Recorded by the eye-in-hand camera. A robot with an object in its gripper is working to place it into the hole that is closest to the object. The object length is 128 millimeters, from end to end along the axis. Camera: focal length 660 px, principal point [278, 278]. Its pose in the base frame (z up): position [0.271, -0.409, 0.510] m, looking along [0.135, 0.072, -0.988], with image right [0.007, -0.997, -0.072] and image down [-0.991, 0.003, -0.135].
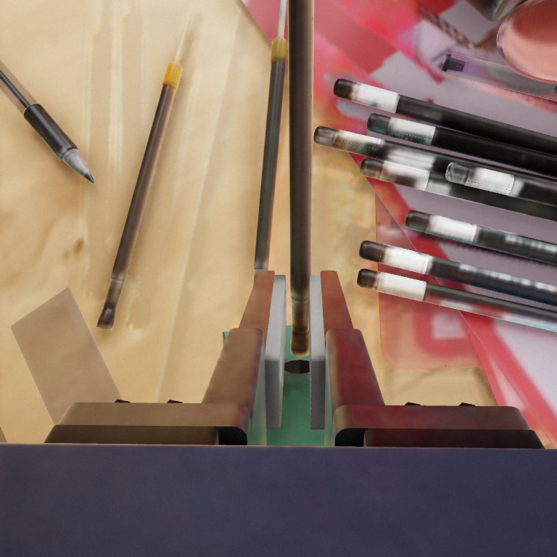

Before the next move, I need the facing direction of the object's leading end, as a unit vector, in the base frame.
[-0.77, 0.02, -0.63]
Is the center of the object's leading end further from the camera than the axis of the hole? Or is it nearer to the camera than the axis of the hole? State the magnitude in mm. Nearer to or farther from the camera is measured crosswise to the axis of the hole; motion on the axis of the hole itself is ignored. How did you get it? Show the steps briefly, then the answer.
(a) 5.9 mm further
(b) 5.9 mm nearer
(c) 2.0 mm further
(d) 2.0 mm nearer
Leading end at [300, 350], hole at [299, 366]
Gap along the axis ≈ 4.0 mm
Pushed straight in, it lands at [300, 363]
Its miss has a component of 2.9 px further from the camera
Scale that way ≈ 1.46 px/mm
Offset = 2.9 / 1.46 = 2.0 mm
Final answer: c
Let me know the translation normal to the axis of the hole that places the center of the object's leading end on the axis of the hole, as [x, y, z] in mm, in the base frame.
[-0.8, 0.4, 1.8]
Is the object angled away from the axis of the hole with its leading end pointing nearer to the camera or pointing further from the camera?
Further
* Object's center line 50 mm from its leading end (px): [300, 190]
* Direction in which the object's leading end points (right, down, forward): [0.02, 0.85, 0.52]
